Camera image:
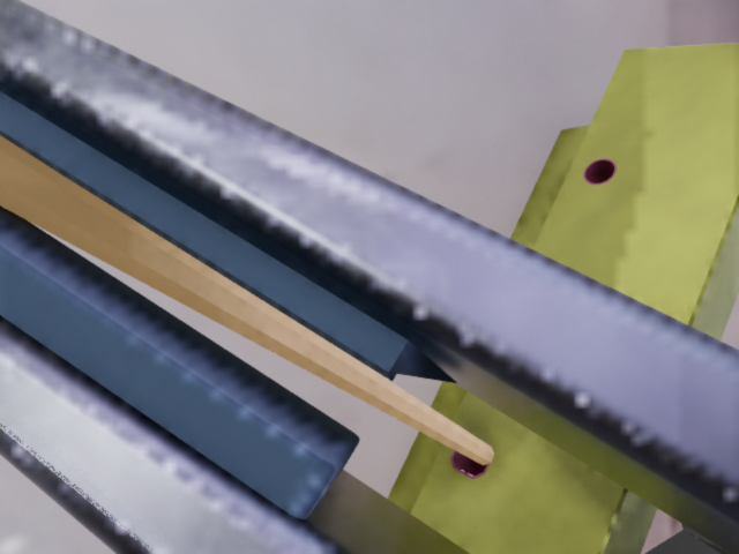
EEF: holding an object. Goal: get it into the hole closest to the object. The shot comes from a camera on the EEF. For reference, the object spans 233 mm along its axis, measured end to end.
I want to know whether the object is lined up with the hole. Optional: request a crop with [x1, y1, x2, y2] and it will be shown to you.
[410, 380, 550, 520]
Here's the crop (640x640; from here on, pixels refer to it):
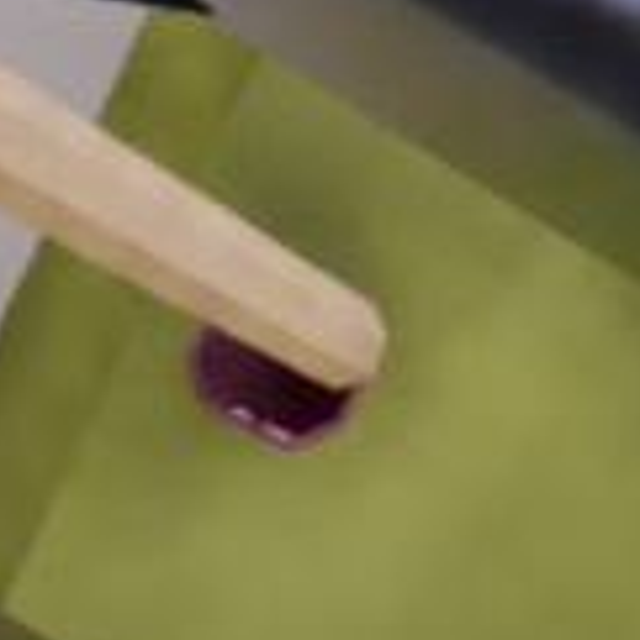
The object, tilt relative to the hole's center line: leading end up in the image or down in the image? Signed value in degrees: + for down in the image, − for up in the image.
1
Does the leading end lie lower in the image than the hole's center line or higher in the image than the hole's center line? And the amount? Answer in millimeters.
higher, 1.9 mm
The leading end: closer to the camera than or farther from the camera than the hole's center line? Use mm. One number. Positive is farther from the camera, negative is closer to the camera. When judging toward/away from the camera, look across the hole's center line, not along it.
-3.3
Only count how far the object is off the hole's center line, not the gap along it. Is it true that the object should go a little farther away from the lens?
Yes
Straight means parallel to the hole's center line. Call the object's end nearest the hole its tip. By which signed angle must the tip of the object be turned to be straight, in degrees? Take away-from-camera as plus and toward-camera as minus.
+3°
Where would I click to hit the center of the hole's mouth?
(280, 355)
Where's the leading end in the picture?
(333, 336)
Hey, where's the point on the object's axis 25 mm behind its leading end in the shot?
(60, 177)
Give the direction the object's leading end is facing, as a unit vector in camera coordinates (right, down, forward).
[0.58, 0.47, 0.67]
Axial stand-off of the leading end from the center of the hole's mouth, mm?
2.4 mm
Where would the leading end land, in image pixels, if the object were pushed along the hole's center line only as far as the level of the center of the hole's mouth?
(353, 347)
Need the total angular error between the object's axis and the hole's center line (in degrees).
3°
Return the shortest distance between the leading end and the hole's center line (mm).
3.8 mm
